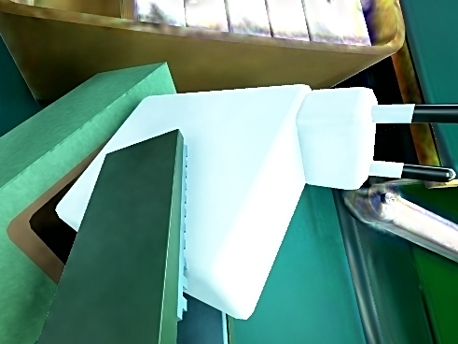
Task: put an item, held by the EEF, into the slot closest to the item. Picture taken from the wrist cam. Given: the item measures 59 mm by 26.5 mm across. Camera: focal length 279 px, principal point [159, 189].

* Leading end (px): [120, 169]
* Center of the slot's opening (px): [111, 191]
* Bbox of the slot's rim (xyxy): [24, 116, 167, 275]
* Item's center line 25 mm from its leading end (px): [168, 177]
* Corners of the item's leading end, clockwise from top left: [143, 95], [169, 140], [96, 246], [50, 209]
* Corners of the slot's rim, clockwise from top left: [24, 221], [144, 116], [167, 172], [74, 275]
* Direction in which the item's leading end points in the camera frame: [-0.74, -0.16, 0.66]
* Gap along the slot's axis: 2.8 mm
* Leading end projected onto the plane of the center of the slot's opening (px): [116, 168]
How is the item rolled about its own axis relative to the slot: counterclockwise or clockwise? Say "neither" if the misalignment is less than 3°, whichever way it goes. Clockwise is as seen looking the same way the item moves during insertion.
Counterclockwise
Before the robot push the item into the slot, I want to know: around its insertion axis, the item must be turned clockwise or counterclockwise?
Clockwise
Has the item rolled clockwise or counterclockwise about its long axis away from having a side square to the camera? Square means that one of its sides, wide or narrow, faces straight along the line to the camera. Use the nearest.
Clockwise
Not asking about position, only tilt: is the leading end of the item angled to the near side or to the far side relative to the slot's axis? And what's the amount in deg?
0°
